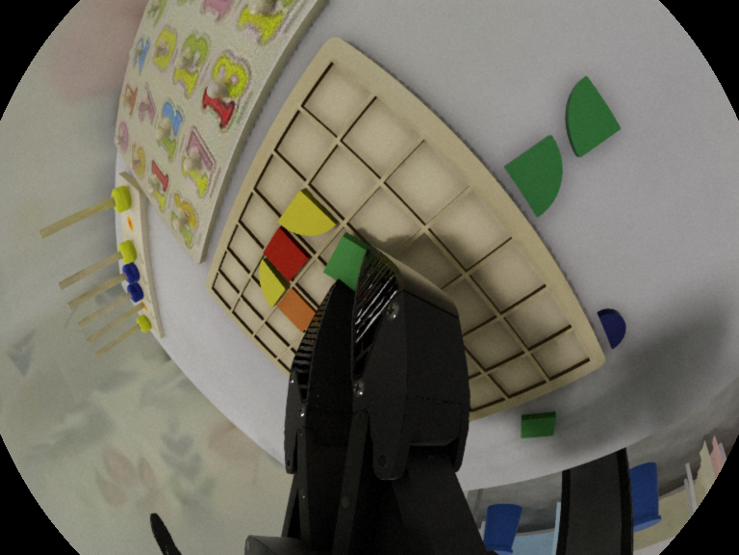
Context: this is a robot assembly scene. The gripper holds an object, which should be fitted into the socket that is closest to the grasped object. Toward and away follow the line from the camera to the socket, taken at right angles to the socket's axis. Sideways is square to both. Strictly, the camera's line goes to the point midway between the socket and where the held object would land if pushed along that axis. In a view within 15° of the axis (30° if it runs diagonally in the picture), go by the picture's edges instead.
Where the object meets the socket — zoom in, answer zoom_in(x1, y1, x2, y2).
zoom_in(270, 180, 460, 370)
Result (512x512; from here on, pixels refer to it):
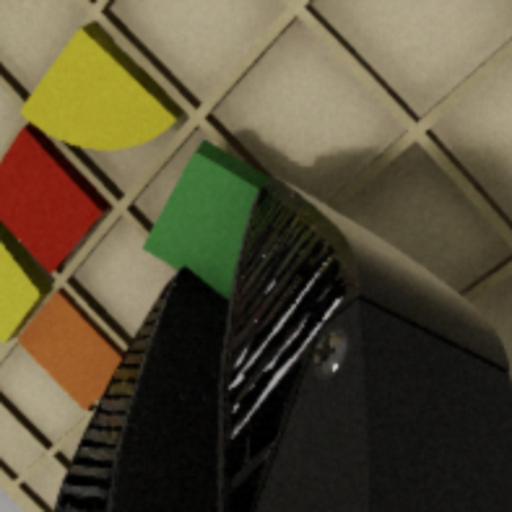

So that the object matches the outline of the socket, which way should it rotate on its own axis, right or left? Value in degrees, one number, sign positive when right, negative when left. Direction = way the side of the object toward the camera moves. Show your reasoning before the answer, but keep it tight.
Across its leading end, its midline runs from (175, 189) to (294, 259)
Matched to the socket, that would run from (181, 180) to (287, 267)
So it's rolled about 11° left
Answer: +11

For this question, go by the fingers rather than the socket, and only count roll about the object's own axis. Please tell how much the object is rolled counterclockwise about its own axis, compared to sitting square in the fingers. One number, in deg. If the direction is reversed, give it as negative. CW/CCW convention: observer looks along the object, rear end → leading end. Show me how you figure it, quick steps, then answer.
Across its leading end, its midline runs from (175, 189) to (294, 259)
Square in the fingers, that would run from (181, 181) to (287, 267)
So it's rolled about 10° counterclockwise
Answer: +10

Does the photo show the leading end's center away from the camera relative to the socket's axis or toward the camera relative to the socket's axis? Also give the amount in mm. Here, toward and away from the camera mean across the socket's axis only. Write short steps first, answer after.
Leading end at (235, 224), socket at (206, 217)
Gap along the axis ≈ 5.7 mm
Pushed straight in, it lands at (247, 212)
Its miss has a component of 33.1 px toward the camera
Scale that way ≈ 4.06 px/mm
Offset = 33.1 / 4.06 = 8.2 mm
Answer: Toward, 8.2 mm

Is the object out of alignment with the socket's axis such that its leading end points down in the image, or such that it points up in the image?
Up

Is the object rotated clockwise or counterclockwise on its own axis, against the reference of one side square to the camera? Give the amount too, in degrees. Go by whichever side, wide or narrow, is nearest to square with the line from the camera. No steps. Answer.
Clockwise, 4°
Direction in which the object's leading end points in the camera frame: [0.25, -0.59, 0.77]
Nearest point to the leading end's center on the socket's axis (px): (193, 229)
